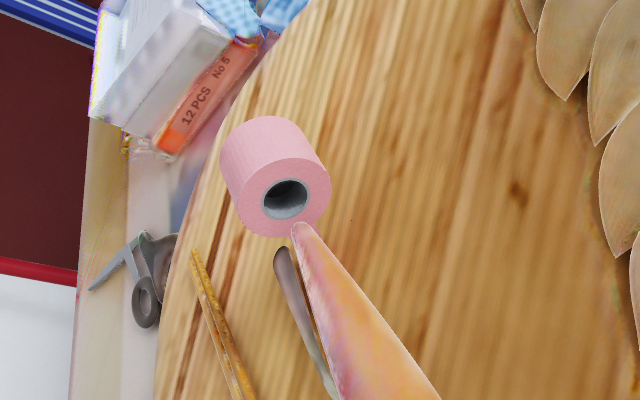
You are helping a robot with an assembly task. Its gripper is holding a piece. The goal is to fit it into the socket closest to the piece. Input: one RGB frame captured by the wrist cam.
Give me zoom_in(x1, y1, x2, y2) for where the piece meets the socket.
zoom_in(220, 170, 380, 330)
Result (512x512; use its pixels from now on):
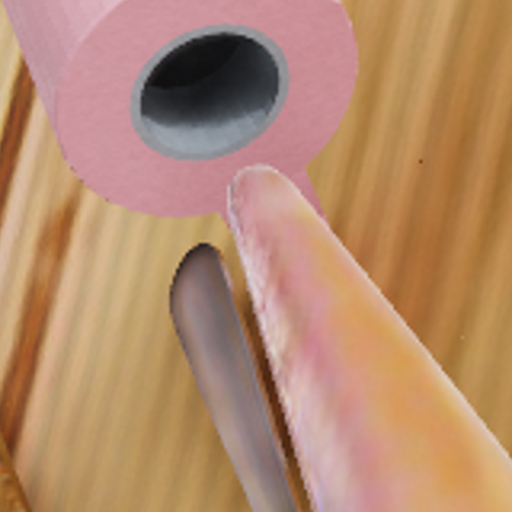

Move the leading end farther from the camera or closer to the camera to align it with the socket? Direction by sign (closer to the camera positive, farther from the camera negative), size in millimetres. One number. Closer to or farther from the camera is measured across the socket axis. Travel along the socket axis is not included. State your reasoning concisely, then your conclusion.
Leading end at (249, 177), socket at (210, 94)
Gap along the axis ≈ 15.1 mm
Pushed straight in, it lands at (206, 91)
Its miss has a component of 4.0 px closer to the camera
Scale that way ≈ 7.29 px/mm
Offset = 4.0 / 7.29 = 0.5 mm
So: -0.5

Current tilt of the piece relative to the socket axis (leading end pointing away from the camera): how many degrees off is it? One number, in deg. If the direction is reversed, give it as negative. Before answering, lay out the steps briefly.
If it were straight, the piece would be seen about 42° from end-on
It's seen about 47° from end-on
Its tail end leans 47 - 42 = 5° farther from the camera, so its leading end points closer to the camera
So: -5

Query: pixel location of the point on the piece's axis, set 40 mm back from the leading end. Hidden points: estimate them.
(401, 476)

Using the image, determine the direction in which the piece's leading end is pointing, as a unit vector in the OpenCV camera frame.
[-0.35, -0.62, 0.70]

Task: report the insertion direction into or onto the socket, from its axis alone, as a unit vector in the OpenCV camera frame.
[-0.33, -0.57, 0.75]
